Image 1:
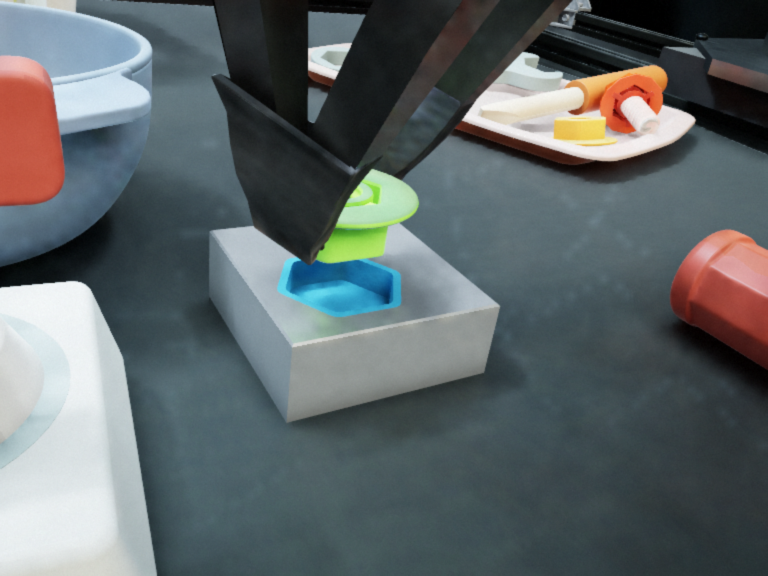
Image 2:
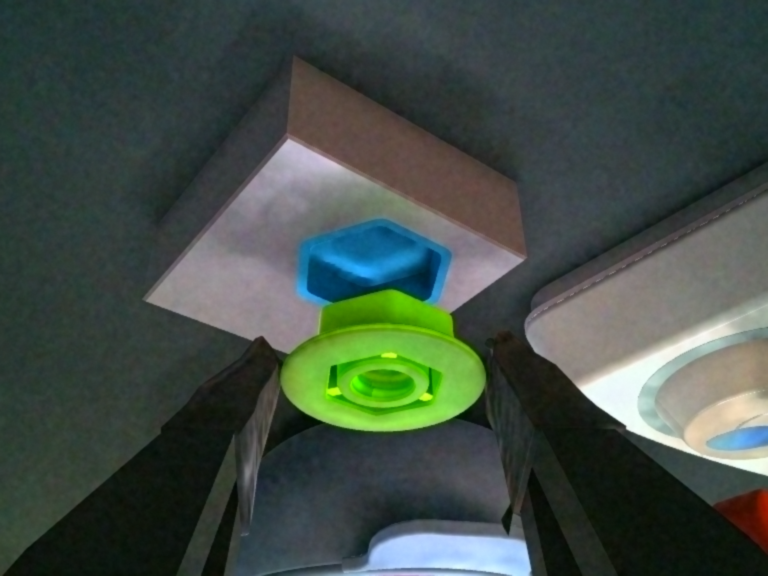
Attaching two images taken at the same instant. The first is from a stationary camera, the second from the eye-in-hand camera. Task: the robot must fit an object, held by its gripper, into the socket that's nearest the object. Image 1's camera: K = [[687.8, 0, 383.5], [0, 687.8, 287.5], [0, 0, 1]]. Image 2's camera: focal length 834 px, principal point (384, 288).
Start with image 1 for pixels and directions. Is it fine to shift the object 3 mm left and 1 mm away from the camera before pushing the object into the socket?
No. That move goes the wrong way. Move the object 3 mm right and 1 mm away from the camera. Then guide it straight in.
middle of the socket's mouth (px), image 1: (341, 281)
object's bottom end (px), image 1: (331, 237)
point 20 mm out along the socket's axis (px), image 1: (349, 203)
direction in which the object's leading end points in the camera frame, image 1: [-0.12, 0.87, 0.47]
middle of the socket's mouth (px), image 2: (372, 273)
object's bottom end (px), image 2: (383, 330)
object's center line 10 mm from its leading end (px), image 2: (383, 376)
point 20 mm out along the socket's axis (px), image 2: (372, 362)
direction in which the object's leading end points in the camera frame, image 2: [0.00, -0.81, 0.59]
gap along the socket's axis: 11 mm
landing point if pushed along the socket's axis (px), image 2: (382, 282)
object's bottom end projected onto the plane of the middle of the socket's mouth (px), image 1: (327, 281)
